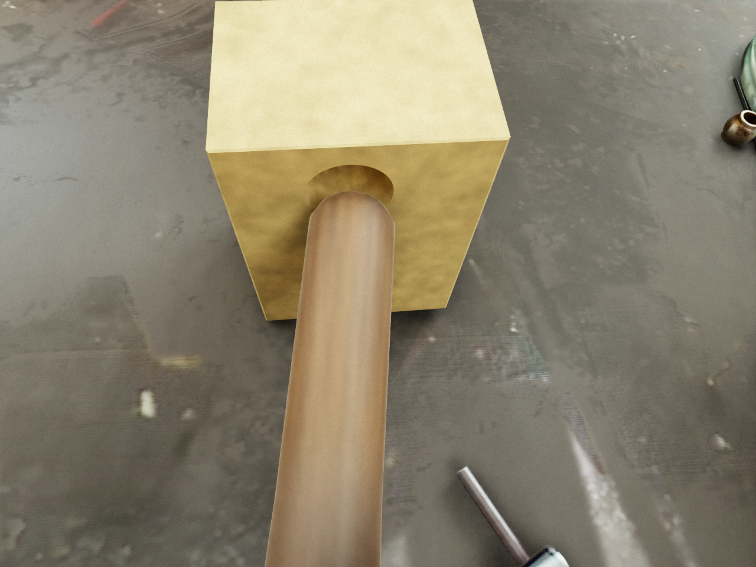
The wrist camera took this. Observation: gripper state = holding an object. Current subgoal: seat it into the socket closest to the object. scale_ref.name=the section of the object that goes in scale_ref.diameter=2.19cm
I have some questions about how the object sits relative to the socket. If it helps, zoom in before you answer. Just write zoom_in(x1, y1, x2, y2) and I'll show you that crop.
zoom_in(150, 100, 530, 480)
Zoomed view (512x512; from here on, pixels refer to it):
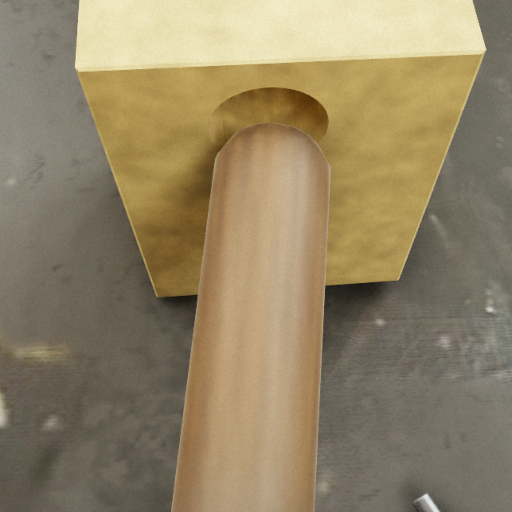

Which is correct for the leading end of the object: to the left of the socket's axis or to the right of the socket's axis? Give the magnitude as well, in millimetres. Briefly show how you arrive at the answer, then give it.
Leading end at (274, 148), socket at (268, 127)
Gap along the axis ≈ 2.1 mm
Pushed straight in, it lands at (273, 140)
Its miss has a component of 3.9 px right
Scale that way ≈ 5.23 px/mm
Offset = 3.9 / 5.23 = 0.7 mm
So: right, 0.7 mm

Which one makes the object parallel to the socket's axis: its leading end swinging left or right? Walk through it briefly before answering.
Leading end at (274, 148)
50 mm back along its center line: (251, 403)
If it were straight, that would be at (298, 404)
The difference has a component of 46.2 px left
At about 6.26 px/mm, that's 46.2 / 6.26 = 7.4 mm
Its rear end leans asin(7.4 / 50) = 9° that way, so its leading end points right
So: left

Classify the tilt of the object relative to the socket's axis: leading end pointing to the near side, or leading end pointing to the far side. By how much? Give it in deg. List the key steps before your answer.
If it were straight, the object would be seen about 55° from end-on
It's seen about 54° from end-on
Its rear end leans 55 - 54 = 1° to the near side, so its leading end points to the far side
So: far side, 1°

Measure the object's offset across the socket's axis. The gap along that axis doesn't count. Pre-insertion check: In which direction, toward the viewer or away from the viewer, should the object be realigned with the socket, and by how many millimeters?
Toward the viewer, 4.2 mm

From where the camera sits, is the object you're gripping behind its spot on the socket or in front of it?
Behind

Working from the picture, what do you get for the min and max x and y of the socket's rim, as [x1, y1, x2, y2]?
[207, 87, 328, 161]

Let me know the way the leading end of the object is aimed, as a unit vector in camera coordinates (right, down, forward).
[0.05, -0.88, 0.48]
